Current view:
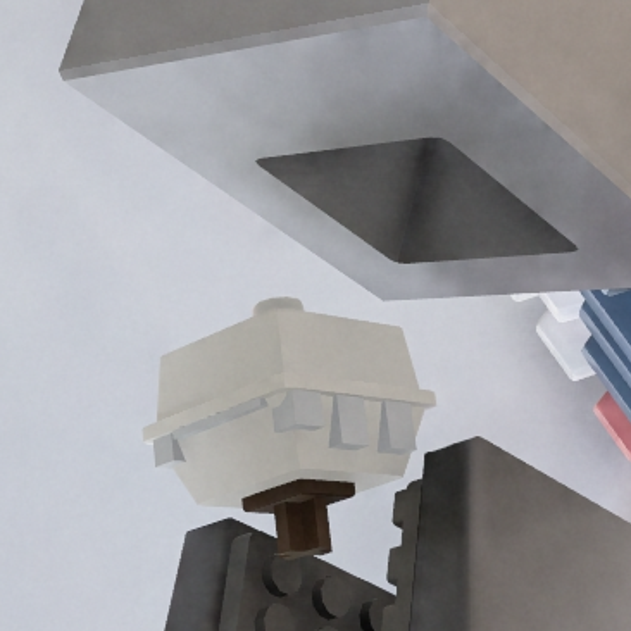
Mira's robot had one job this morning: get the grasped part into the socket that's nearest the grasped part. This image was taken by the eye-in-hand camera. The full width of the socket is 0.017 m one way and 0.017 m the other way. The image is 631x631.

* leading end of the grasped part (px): [277, 303]
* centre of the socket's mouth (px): [417, 205]
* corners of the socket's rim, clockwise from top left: [250, 159], [442, 135], [583, 251], [396, 264]
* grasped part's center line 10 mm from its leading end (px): [292, 437]
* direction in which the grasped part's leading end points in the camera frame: [-0.14, -0.93, 0.33]
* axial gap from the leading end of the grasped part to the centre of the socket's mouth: 7 mm
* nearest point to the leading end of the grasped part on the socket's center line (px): [394, 291]
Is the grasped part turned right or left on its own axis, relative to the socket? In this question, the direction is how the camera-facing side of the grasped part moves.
left
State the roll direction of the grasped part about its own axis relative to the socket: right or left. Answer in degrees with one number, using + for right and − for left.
-6
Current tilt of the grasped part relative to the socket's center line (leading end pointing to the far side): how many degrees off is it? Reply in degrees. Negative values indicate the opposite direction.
-1
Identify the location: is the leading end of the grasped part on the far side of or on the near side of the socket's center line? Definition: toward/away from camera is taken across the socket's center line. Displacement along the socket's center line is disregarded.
far side
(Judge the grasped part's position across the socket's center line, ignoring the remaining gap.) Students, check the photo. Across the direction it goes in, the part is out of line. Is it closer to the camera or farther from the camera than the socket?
Farther
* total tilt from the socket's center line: 22 deg
